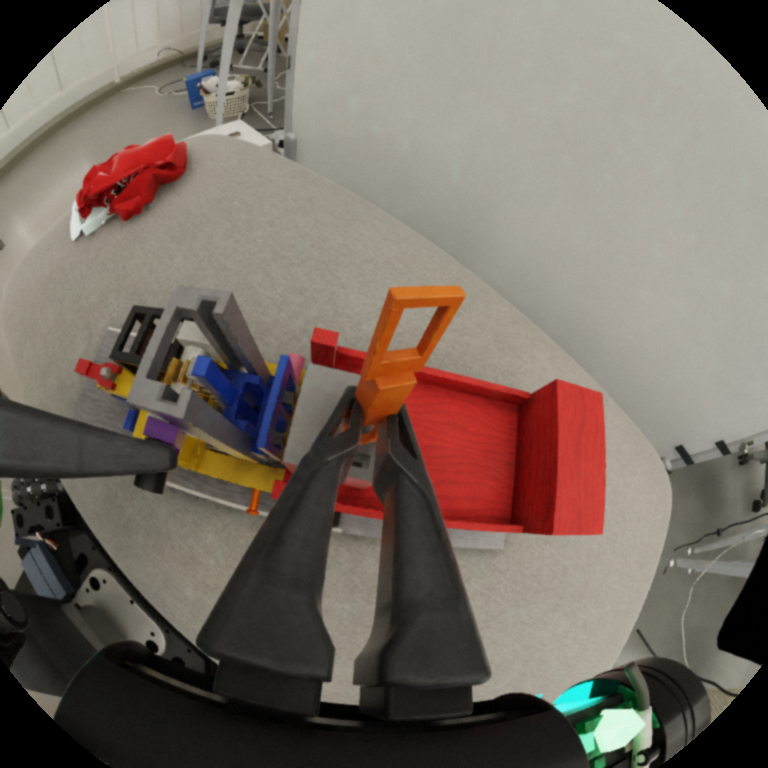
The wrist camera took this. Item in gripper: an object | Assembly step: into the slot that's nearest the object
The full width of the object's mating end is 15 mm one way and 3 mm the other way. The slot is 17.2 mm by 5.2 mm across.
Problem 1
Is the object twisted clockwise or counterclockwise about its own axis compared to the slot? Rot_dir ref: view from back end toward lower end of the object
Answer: counterclockwise
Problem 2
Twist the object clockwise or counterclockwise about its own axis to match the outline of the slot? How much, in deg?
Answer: clockwise, 27 degrees
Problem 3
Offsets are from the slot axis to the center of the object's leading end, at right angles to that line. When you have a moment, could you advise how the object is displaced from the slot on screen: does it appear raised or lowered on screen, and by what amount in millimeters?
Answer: Raised, 6 mm
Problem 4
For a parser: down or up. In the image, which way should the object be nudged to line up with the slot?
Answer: down
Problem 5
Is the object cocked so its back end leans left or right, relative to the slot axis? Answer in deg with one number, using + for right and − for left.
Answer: 3
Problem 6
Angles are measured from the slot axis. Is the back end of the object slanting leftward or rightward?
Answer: It slants rightward.
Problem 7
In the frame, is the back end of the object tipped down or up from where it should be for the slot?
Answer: up
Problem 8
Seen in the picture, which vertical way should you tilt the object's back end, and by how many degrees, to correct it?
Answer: Down, 10°
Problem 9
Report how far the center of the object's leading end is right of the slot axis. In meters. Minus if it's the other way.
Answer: 0.004
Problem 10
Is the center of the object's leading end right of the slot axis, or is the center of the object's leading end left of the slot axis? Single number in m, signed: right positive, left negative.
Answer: 0.004
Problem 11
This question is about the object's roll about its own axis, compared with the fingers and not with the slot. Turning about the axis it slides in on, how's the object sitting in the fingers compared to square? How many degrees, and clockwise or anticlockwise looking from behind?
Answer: 28 degrees anticlockwise
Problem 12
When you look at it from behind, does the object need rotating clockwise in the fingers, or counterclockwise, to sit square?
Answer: clockwise
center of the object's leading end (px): [357, 441]
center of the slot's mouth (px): [346, 457]
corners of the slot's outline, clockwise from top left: [324, 445], [371, 455], [368, 469], [321, 459]
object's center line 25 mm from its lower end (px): [372, 411]
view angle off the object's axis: 23 degrees
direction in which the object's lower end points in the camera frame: [-0.24, 0.51, 0.82]
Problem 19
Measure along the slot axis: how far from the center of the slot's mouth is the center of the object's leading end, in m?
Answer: Can't tell exactly from nearly end-on: roughly 0.000 to 0.010 m. A side view would help.
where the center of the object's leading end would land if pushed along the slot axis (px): [357, 442]
